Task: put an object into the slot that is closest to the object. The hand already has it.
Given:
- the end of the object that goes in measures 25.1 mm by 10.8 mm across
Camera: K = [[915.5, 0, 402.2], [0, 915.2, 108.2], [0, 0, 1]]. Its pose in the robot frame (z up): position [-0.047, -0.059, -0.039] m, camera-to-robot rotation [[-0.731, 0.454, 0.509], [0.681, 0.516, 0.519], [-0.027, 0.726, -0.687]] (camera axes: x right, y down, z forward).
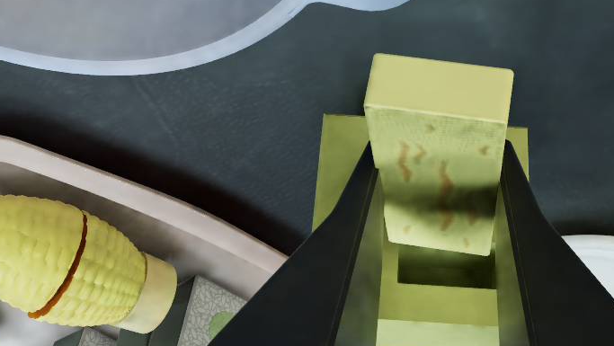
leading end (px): (441, 228)
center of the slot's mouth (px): (451, 262)
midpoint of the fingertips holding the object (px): (444, 162)
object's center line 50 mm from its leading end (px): (440, 146)
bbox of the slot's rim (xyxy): [397, 236, 504, 290]
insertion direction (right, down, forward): [-0.07, 0.51, 0.86]
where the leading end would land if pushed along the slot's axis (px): (438, 242)
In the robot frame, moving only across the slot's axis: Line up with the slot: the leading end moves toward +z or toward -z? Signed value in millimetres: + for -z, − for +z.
-5.1
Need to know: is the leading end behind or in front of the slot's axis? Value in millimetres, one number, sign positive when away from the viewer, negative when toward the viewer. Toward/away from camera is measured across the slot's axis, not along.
4.2
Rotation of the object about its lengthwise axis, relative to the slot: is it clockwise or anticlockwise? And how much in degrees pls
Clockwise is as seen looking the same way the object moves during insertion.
clockwise, 7°
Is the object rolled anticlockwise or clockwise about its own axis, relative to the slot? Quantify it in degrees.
clockwise, 7°
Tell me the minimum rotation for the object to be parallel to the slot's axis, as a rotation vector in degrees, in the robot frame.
[2, -4, -6]
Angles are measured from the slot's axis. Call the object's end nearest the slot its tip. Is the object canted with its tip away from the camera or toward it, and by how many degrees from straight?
Tip away from the camera, 6°
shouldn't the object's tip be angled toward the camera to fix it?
yes
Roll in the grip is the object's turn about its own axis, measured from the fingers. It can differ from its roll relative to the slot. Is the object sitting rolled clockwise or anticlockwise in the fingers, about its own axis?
clockwise
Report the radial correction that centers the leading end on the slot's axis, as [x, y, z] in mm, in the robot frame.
[-1.5, 3.3, 5.1]
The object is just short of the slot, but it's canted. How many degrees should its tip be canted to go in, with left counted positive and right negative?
+5°
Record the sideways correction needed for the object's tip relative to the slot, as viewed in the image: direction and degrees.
Left, 5°
